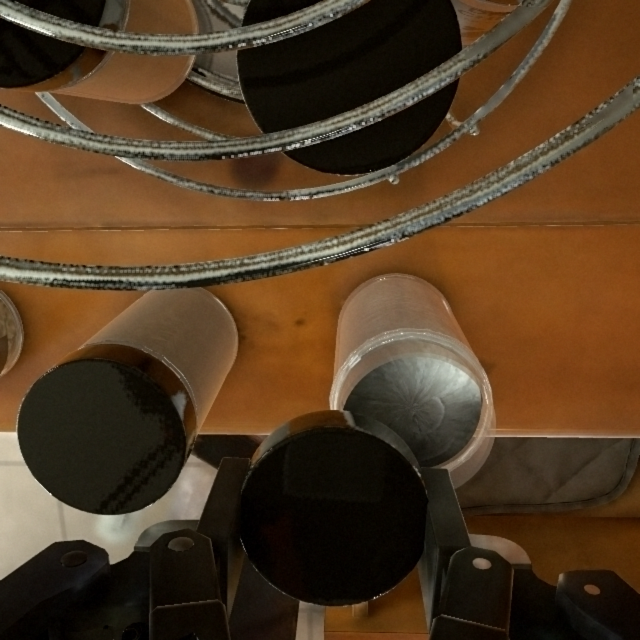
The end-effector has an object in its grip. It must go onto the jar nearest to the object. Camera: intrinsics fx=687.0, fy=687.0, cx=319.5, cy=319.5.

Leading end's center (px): (333, 496)
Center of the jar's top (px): (415, 428)
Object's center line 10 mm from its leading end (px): (333, 515)
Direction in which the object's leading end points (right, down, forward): [0.04, -0.19, 0.98]
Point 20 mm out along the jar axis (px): (423, 466)
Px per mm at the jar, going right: 4.0
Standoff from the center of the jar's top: 10 mm
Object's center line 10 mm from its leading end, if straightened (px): (332, 518)
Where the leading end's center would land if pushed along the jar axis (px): (334, 476)
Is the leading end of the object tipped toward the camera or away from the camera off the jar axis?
Away
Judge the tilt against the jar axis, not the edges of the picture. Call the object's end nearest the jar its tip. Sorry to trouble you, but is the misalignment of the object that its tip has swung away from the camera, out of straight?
Yes
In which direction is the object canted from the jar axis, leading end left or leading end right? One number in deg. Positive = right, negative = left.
-1
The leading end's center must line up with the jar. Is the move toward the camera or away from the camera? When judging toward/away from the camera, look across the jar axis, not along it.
Toward
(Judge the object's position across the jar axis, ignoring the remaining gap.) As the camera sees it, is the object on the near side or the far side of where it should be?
the far side
